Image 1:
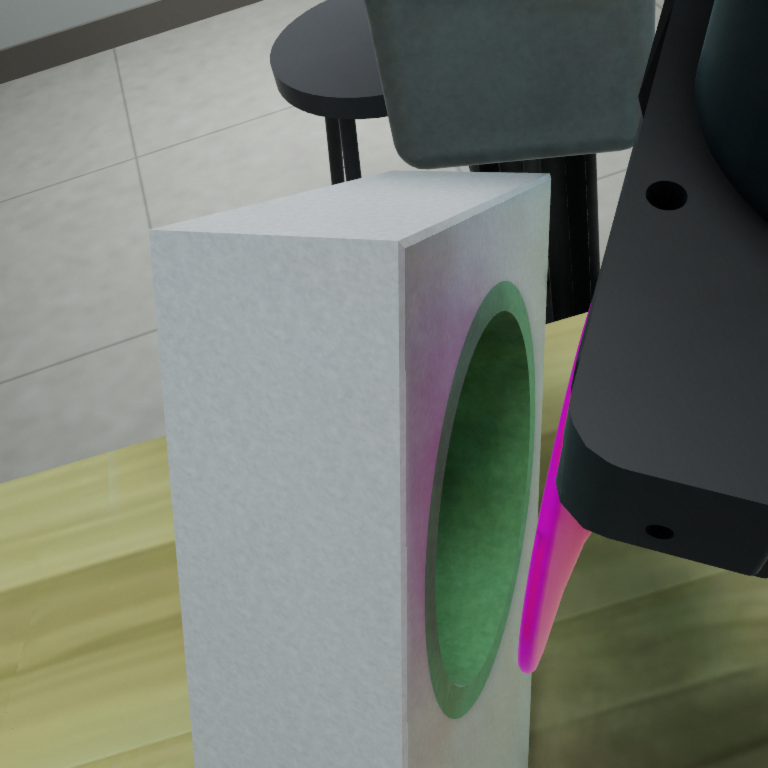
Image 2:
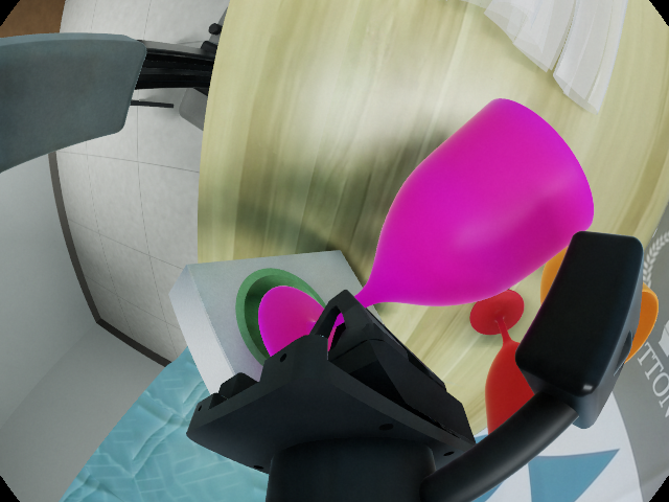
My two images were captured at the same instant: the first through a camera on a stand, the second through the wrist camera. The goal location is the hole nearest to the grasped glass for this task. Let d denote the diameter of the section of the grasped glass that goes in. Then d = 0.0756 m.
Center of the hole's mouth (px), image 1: [490, 496]
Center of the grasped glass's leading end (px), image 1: [563, 471]
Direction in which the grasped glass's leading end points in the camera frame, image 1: [-0.94, -0.20, 0.27]
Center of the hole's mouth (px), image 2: [292, 322]
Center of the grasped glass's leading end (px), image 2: [305, 337]
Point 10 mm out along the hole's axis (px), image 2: [301, 316]
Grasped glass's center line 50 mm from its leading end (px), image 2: [367, 297]
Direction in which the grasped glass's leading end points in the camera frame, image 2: [-0.73, 0.58, 0.36]
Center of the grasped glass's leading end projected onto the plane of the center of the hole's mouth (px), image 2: [289, 346]
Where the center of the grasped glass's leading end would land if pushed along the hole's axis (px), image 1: [473, 460]

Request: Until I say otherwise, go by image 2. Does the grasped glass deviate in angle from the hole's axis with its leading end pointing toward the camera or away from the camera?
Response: Toward

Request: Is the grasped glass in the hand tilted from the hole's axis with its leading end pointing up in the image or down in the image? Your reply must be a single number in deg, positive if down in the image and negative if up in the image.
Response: 1.2

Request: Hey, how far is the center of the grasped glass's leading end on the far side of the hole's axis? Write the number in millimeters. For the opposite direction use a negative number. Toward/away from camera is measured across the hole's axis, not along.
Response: -15.5

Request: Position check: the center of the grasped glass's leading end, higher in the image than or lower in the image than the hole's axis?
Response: Lower

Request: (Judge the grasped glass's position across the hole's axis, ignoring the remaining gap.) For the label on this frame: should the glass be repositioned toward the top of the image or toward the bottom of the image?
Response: Top
